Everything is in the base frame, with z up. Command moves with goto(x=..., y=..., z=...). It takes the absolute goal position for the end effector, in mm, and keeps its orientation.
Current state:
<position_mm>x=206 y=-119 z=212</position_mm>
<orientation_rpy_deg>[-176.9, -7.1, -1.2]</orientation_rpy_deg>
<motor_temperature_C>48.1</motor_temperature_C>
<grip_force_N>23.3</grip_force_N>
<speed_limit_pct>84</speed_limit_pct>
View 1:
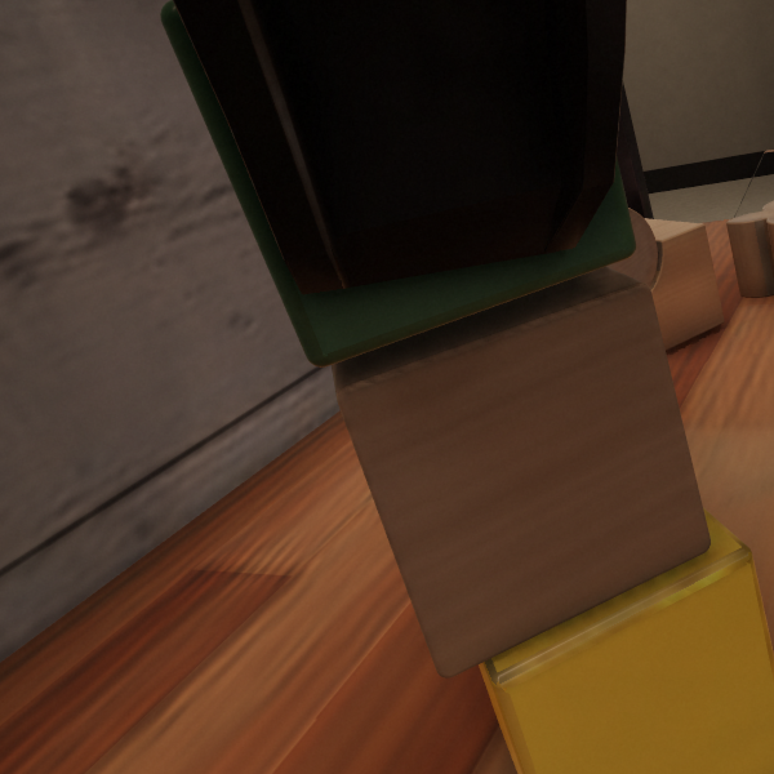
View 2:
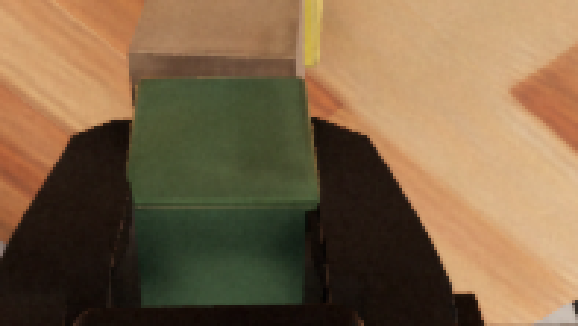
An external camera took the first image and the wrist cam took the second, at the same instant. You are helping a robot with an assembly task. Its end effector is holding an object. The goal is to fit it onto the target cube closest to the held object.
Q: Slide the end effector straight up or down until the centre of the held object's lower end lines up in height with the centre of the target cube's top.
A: goto(x=206, y=-119, z=208)
